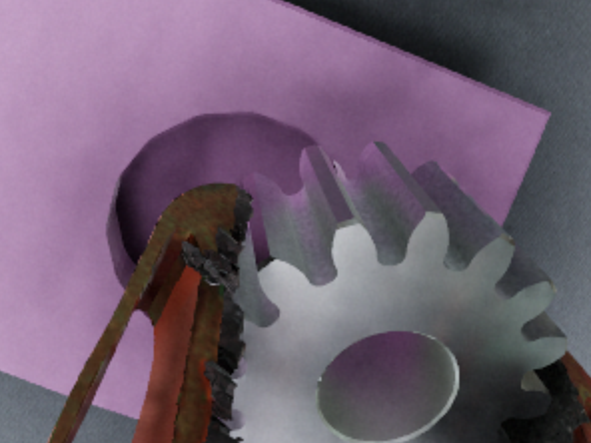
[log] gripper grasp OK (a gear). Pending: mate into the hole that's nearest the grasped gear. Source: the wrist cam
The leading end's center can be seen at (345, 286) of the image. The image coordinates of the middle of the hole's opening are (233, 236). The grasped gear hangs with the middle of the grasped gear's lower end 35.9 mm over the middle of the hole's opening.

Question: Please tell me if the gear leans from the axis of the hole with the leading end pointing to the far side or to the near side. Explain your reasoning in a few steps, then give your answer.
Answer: If it were straight, the gear would be seen about 26° from end-on
It's seen about 30° from end-on
Its back end leans 30 - 26 = 4° to the far side, so its leading end points to the near side
Final answer: near side

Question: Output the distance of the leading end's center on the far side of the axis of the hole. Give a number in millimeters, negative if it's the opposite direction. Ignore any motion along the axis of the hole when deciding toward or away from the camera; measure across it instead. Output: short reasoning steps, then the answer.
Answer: Leading end at (345, 286), hole at (233, 236)
Gap along the axis ≈ 35.9 mm
Pushed straight in, it lands at (309, 208)
Its miss has a component of 8.8 px to the near side
Scale that way ≈ 5.14 px/mm
Offset = 8.8 / 5.14 = 1.7 mm
Final answer: -1.7

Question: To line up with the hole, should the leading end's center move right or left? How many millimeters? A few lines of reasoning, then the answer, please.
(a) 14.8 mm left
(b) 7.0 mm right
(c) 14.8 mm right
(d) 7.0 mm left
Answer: Leading end at (345, 286), hole at (233, 236)
Gap along the axis ≈ 35.9 mm
Pushed straight in, it lands at (309, 208)
Its miss has a component of 80.8 px right
Scale that way ≈ 5.46 px/mm
Offset = 80.8 / 5.46 = 14.8 mm
Final answer: a
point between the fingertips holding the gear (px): (377, 303)
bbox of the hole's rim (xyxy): [108, 113, 359, 348]
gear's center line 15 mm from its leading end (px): (369, 343)
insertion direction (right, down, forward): [-0.20, -0.08, 0.98]
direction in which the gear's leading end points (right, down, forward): [-0.20, -0.16, 0.97]
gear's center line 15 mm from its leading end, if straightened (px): (368, 335)
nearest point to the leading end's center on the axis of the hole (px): (244, 324)
